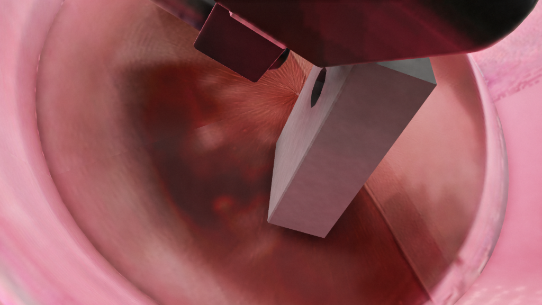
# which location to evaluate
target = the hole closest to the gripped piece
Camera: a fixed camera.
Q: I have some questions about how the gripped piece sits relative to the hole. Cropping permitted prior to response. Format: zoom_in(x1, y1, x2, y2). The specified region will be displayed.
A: zoom_in(190, 0, 450, 260)
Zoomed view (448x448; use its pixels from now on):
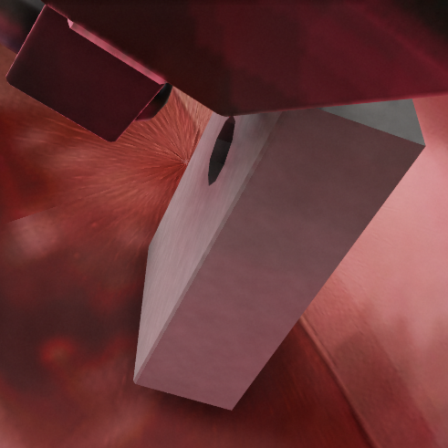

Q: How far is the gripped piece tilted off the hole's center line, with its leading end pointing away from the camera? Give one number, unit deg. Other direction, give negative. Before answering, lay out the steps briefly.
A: If it were straight, the gripped piece would be seen about 82° from end-on
It's seen about 80° from end-on
Its tail end leans 82 - 80 = 2° towards the camera, so its leading end points away from the camera
Answer: 2

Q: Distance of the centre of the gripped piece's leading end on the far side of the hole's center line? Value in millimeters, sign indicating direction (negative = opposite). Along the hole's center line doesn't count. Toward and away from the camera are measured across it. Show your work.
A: Leading end at (167, 102), hole at (220, 150)
Gap along the axis ≈ 13.4 mm
Pushed straight in, it lands at (236, 125)
Its miss has a component of 7.1 px towards the camera
Scale that way ≈ 1.17 px/mm
Offset = 7.1 / 1.17 = 6.1 mm
Answer: -6.1

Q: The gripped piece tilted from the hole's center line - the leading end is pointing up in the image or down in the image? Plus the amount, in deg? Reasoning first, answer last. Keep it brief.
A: Leading end at (167, 102)
30 mm back along its center line: (20, 10)
If it were straight, that would be at (5, 47)
The difference has a component of 39.2 px up in the image
At about 5.96 px/mm, that's 39.2 / 5.96 = 6.6 mm
Its tail end leans asin(6.6 / 30) = 13° that way, so its leading end points down in the image
Answer: 13° down

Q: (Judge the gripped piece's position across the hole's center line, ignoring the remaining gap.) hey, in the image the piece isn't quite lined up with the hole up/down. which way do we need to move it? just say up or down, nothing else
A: down

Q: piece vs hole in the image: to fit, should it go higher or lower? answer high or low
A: low
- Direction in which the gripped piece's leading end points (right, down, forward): [0.85, 0.47, 0.24]
